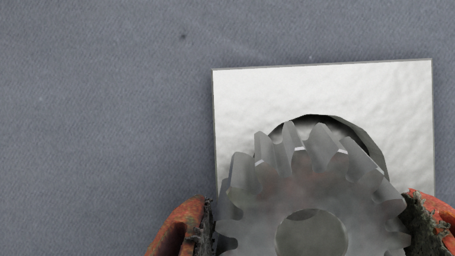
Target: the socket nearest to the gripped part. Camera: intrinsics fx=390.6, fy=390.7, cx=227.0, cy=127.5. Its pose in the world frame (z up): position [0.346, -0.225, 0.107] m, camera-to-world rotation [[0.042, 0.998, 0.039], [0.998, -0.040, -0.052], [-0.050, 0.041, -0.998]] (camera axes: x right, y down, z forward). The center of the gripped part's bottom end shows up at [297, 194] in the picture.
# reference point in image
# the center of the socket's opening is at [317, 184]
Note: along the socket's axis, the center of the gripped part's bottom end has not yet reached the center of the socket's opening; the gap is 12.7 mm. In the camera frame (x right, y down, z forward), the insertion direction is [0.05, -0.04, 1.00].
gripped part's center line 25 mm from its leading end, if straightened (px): [312, 219]

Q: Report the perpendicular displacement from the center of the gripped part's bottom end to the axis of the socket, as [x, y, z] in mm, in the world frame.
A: [-0.3, 7.7, 0.0]

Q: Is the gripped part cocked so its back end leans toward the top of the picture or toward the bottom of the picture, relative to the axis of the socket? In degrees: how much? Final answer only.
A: down, 11°

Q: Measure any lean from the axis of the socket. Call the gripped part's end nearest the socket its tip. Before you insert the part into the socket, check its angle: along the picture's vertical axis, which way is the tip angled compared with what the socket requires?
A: Up

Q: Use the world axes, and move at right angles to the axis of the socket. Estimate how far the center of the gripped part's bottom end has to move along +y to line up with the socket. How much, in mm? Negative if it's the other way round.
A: 7.7

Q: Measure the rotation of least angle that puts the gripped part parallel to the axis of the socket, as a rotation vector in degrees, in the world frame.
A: [-1, -11, 0]
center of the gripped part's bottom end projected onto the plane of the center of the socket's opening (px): [292, 186]
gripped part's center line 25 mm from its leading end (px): [310, 241]

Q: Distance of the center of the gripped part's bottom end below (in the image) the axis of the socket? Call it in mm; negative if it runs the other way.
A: 0.6
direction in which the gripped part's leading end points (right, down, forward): [0.06, -0.24, 0.97]
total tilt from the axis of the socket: 11°
